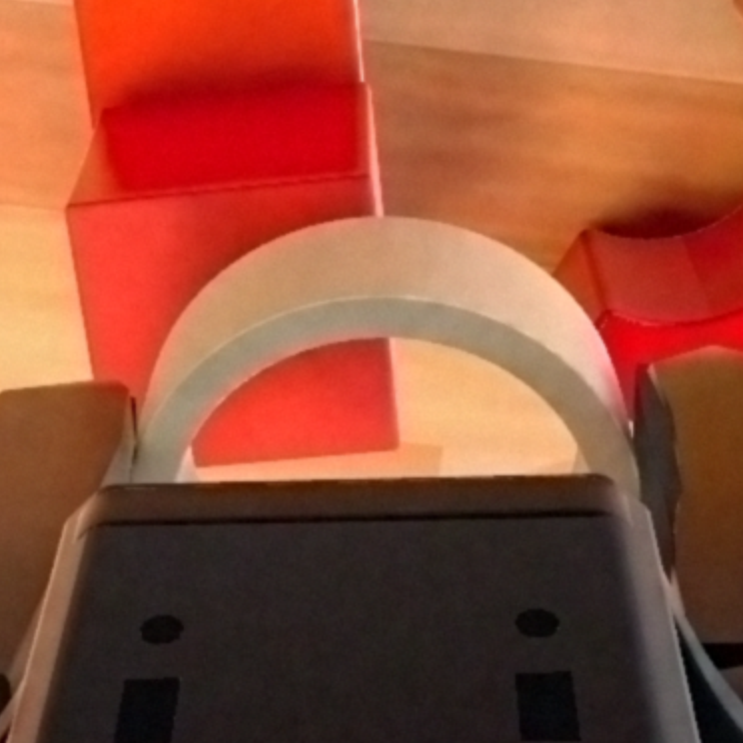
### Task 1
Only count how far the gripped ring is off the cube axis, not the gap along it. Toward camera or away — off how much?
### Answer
1.3 mm toward the camera.
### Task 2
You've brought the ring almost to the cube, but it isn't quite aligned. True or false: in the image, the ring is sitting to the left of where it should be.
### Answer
False
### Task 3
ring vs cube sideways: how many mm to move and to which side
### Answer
13.9 mm, left
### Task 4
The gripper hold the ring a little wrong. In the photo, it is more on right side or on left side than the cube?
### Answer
Right side
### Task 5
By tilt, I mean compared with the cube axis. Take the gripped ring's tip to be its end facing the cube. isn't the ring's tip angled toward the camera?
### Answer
yes
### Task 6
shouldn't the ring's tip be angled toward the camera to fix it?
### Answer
no
